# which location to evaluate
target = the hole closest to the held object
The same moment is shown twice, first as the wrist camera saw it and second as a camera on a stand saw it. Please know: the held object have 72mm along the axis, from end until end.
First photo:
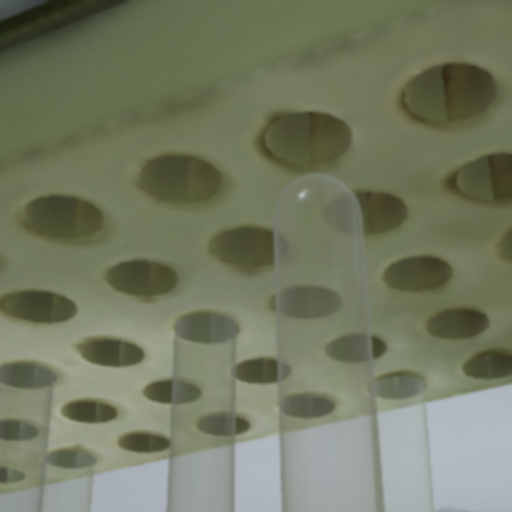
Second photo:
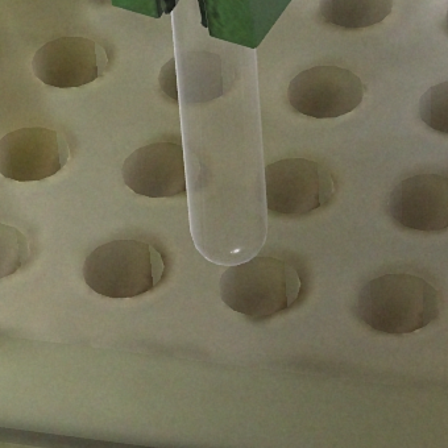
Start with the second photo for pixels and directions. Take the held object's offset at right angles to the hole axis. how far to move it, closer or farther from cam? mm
farther, 3 mm
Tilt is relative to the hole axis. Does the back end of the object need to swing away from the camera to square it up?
No
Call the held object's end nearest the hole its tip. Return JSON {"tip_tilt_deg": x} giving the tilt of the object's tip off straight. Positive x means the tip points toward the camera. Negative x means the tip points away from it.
{"tip_tilt_deg": 2}
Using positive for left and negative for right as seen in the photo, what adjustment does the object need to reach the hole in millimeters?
-4 mm
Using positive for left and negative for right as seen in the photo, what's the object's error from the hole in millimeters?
+4 mm
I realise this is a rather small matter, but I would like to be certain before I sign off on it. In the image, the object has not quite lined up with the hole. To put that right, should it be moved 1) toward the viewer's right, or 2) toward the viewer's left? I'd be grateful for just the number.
1
